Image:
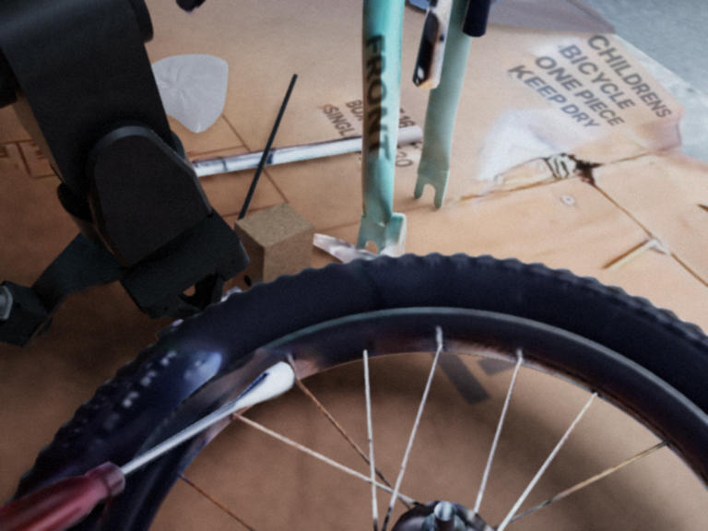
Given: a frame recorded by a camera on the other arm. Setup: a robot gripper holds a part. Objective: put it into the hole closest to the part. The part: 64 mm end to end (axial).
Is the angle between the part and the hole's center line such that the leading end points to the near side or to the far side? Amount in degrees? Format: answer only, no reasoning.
near side, 14.3°
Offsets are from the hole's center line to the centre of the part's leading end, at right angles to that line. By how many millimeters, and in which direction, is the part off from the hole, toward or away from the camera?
5.2 mm away from the camera
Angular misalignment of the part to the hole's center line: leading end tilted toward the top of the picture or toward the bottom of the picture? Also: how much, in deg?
up, 5.1°
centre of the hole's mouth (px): (247,280)
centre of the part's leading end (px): (240,290)
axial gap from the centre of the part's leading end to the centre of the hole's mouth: 0.55 cm
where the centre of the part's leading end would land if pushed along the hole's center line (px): (246,287)
